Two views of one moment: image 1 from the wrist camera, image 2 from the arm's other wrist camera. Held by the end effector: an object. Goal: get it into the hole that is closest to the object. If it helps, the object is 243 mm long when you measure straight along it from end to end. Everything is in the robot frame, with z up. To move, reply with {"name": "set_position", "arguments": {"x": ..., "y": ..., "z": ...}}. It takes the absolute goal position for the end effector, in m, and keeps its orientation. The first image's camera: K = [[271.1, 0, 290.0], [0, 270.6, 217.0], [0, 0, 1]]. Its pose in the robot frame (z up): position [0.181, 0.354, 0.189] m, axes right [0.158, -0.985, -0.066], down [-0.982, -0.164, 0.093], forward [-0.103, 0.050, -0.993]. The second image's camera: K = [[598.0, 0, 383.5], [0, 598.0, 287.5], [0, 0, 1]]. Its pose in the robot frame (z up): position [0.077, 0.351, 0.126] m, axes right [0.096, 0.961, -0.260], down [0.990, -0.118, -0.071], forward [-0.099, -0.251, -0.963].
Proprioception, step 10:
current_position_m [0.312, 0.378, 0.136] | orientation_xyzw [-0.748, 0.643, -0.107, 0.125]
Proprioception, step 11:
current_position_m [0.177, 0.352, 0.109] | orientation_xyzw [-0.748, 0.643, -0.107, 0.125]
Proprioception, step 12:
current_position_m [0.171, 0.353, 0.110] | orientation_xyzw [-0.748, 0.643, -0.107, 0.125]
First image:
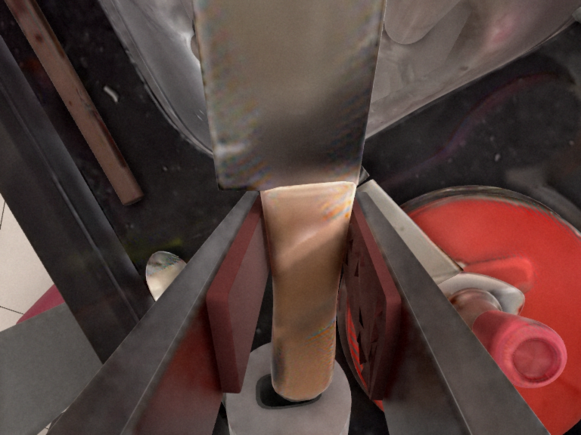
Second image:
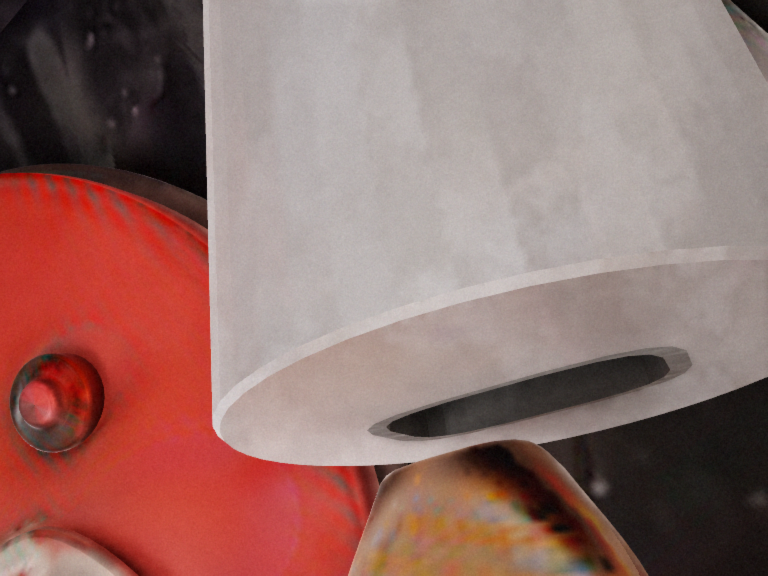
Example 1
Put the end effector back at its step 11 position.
{"name": "set_position", "arguments": {"x": 0.177, "y": 0.352, "z": 0.109}}
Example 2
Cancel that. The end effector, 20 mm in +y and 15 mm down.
{"name": "set_position", "arguments": {"x": 0.171, "y": 0.373, "z": 0.095}}
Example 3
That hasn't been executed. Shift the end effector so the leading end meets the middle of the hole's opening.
{"name": "set_position", "arguments": {"x": 0.166, "y": 0.359, "z": 0.106}}
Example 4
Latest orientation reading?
[-0.748, 0.643, -0.107, 0.125]
